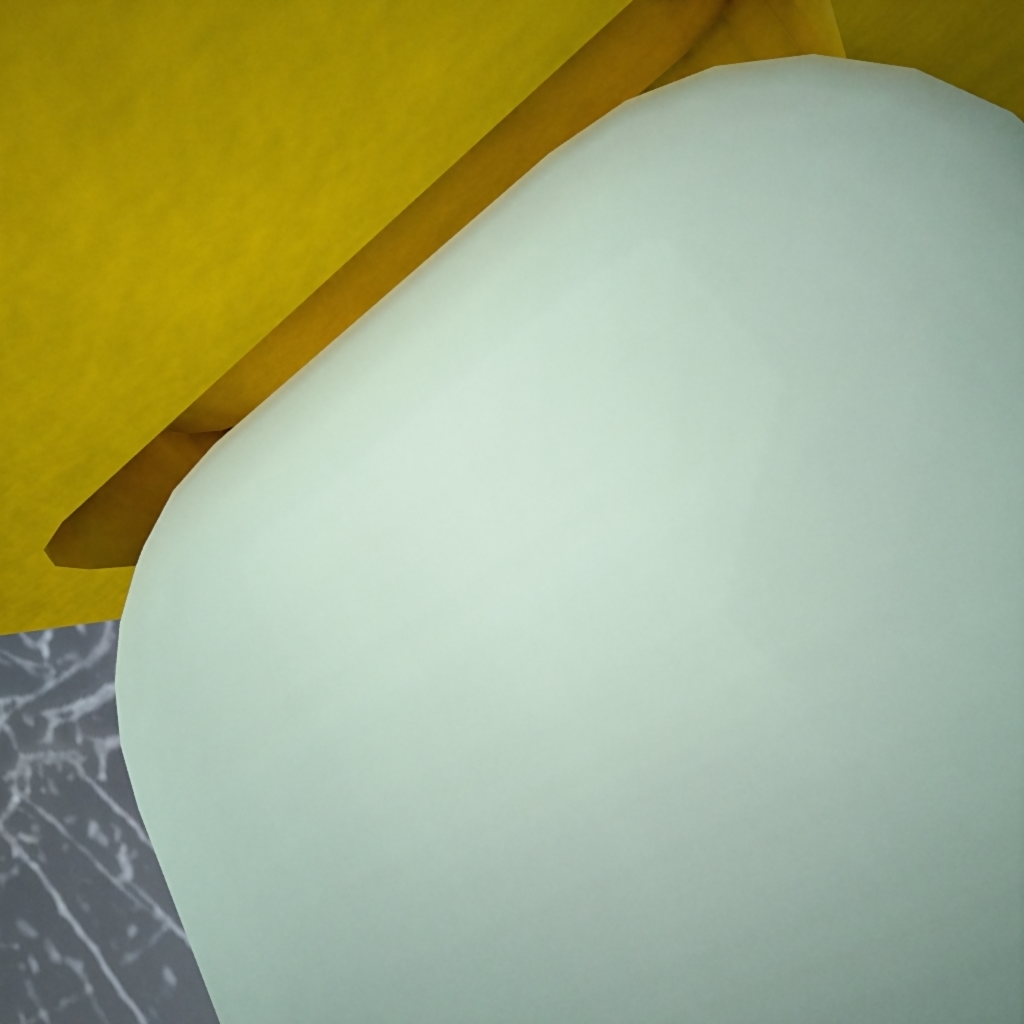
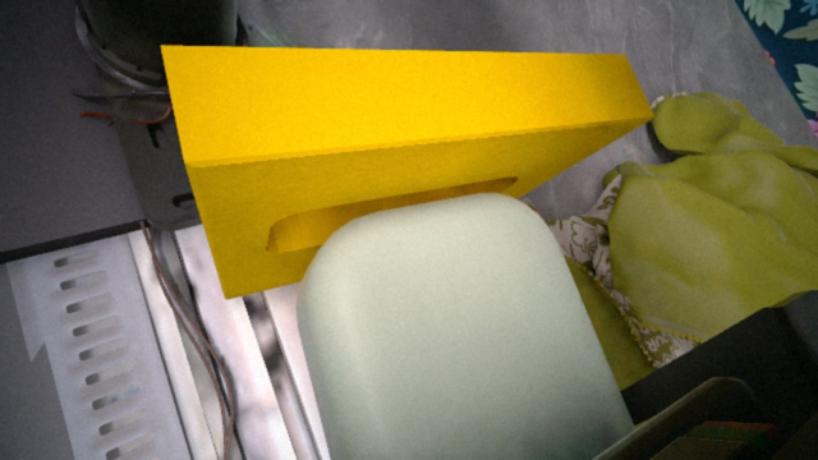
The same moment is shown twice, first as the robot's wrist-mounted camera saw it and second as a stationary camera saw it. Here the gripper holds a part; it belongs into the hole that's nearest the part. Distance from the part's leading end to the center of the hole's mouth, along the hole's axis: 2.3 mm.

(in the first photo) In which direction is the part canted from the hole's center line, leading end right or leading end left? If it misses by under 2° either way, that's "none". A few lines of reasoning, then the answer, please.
Leading end at [463, 336]
50 mm back along its center line: [750, 857]
If it were straight, that would be at [755, 852]
The difference has a component of 6.9 px left
At about 12.87 px/mm, that's 6.9 / 12.87 = 0.5 mm
Its back end leans asin(0.5 / 50) = 1° that way, so its leading end points right
Final answer: none
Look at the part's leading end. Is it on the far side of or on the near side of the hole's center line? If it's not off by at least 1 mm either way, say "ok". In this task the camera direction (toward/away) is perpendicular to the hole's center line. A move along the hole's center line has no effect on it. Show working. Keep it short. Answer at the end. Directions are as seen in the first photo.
The first photo: leading end at [463, 336], hole at [445, 343]
The second photo: leading end at [411, 216], hole at [397, 214]
Let g be the gap along the axis, d the offset away from the first photo's camera, and s the offset to the right in the first photo
s ≈ 1.8 mm
In the first photo it looks 0.3 mm out along the axis: 0.91 g + 0.41 d = 0.3
In the second photo it looks 4.4 mm across the axis (right is positive): -0.73 d + 0.68 s = 4.4
Solving: g = 2.3 mm, d = -4.4 mm
Final answer: near side
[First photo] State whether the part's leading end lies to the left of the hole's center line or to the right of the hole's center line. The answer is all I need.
right
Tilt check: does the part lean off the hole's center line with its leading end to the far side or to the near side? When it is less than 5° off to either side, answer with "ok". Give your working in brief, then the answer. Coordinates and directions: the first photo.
Leading end at [463, 336]
50 mm back along its center line: [750, 857]
If it were straight, that would be at [755, 852]
The difference has a component of 3.3 px to the near side
At about 2.76 px/mm, that's 3.3 / 2.76 = 1.2 mm
Its back end leans asin(1.2 / 50) = 1° that way, so its leading end points to the far side
Final answer: ok
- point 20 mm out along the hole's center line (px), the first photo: [544, 521]
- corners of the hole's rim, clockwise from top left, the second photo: [272, 216], [529, 173], [467, 214], [264, 256]
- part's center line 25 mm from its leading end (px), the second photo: [435, 288]
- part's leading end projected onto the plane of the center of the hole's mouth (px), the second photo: [409, 209]
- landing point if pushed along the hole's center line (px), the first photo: [451, 316]
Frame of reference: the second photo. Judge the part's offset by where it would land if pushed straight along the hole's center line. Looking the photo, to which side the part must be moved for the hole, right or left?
Left
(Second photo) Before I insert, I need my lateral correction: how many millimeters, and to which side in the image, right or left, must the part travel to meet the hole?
4.4 mm, left
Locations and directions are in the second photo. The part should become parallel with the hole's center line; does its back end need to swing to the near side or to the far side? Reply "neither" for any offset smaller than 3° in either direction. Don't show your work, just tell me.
neither
